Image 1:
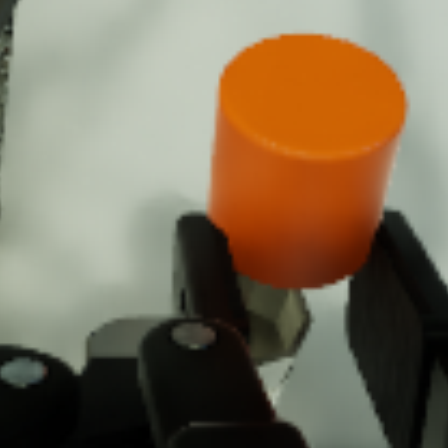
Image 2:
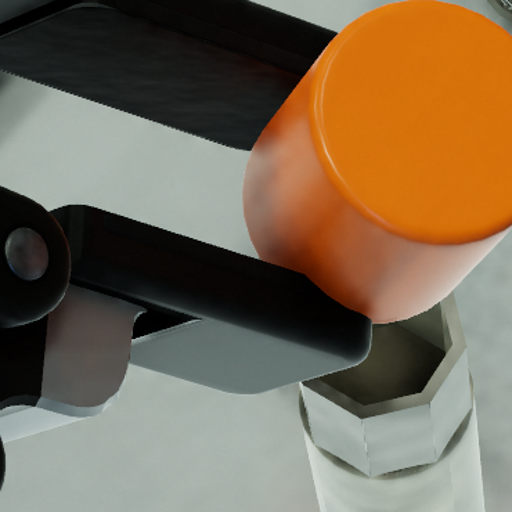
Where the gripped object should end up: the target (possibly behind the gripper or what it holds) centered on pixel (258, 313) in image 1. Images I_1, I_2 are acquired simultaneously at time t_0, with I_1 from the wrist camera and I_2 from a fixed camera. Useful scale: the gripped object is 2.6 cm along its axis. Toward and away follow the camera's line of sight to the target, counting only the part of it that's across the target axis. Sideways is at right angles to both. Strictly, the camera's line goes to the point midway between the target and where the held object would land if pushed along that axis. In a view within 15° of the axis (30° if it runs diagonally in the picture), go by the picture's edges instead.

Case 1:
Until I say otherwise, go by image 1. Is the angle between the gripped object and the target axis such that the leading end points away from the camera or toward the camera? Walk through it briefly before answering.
If it were straight, the gripped object would be seen about 25° from end-on
It's seen about 43° from end-on
Its tail end leans 43 - 25 = 18° away from the camera, so its leading end points toward the camera
=> Toward
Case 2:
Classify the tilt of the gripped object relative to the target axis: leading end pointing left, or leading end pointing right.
Right
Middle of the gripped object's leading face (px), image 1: (290, 228)
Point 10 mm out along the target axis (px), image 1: (265, 293)
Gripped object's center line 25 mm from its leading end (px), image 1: (311, 98)
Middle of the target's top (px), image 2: (376, 333)
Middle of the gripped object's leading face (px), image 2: (358, 209)
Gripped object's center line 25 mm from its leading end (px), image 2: (432, 123)
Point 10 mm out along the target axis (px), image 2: (372, 302)
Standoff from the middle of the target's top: 38.1 mm
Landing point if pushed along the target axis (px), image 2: (374, 335)
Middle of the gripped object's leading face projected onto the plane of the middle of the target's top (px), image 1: (259, 315)
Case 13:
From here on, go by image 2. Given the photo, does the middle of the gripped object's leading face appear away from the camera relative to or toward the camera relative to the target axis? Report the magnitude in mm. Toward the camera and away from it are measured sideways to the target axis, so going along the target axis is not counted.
Toward, 0.1 mm
